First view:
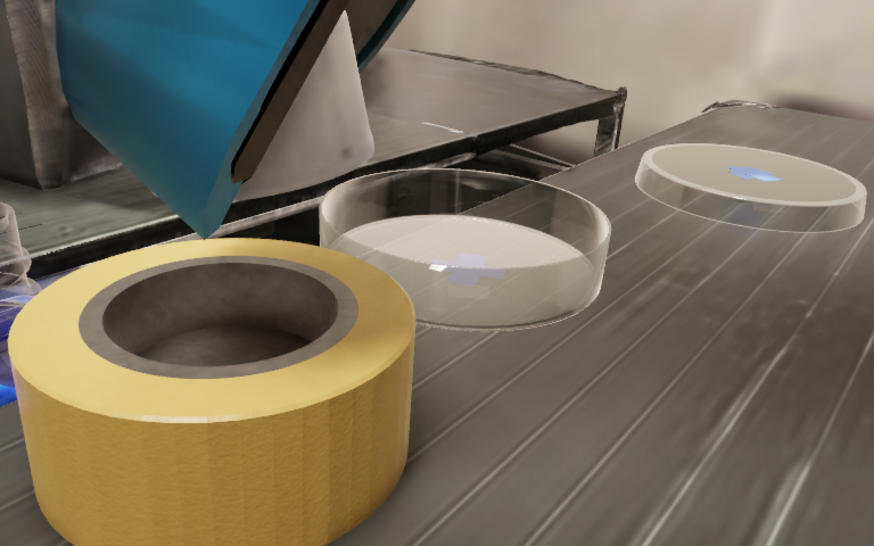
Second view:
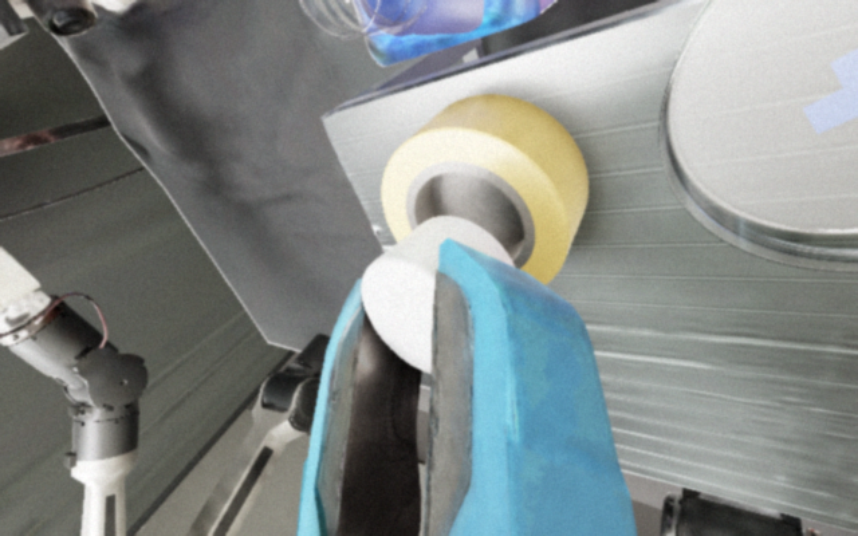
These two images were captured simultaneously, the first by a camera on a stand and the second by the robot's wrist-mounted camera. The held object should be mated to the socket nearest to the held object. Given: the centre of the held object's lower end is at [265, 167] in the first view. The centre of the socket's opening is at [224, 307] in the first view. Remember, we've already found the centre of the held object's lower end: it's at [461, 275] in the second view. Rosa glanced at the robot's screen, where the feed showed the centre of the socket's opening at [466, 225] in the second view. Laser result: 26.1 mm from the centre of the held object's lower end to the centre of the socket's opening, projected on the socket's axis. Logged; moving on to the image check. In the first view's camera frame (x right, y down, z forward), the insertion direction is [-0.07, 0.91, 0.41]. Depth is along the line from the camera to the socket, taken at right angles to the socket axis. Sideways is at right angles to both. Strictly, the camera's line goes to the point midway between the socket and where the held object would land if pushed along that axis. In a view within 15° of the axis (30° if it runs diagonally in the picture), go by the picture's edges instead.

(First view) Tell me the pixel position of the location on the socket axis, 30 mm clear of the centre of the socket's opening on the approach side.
[216, 153]

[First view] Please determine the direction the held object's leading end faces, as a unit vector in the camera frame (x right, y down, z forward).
[0.13, 0.91, 0.40]

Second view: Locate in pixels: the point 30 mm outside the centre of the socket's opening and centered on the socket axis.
[429, 277]

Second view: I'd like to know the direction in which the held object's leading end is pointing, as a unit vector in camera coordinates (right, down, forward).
[0.58, -0.48, 0.66]

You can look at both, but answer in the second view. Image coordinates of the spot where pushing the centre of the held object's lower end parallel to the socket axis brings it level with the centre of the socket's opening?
[491, 228]

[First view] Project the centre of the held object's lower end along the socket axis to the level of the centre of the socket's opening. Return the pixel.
[268, 295]

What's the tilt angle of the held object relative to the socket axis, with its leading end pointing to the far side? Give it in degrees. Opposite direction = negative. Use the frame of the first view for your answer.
-3

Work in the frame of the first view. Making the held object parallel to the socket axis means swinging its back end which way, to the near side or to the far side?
Near side

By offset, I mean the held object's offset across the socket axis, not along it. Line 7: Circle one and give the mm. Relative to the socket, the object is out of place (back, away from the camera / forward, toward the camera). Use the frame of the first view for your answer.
Back, away from the camera, 5 mm

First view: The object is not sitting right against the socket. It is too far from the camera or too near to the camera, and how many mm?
Too far from the camera, by 5 mm.

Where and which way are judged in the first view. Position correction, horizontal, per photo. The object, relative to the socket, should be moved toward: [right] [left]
Left

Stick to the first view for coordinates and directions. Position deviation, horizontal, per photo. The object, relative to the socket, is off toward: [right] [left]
Right

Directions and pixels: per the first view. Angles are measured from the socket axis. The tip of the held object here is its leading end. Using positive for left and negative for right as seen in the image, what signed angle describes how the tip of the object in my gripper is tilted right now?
-10°
